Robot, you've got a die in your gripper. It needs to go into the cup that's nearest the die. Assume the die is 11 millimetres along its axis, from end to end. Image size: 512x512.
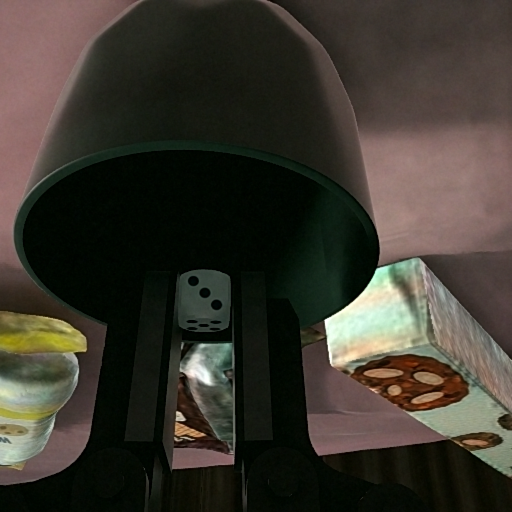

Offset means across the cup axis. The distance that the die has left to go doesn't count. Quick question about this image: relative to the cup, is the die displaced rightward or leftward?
It's displaced rightward.
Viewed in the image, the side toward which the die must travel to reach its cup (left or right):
Left
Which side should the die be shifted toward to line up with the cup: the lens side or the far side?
the lens side
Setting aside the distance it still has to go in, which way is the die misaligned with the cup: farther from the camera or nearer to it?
Farther
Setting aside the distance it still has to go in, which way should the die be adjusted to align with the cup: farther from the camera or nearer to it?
Nearer
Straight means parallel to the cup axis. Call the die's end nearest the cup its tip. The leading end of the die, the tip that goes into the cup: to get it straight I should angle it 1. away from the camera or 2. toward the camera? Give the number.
1
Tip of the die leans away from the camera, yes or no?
No
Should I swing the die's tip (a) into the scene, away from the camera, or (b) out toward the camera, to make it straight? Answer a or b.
a
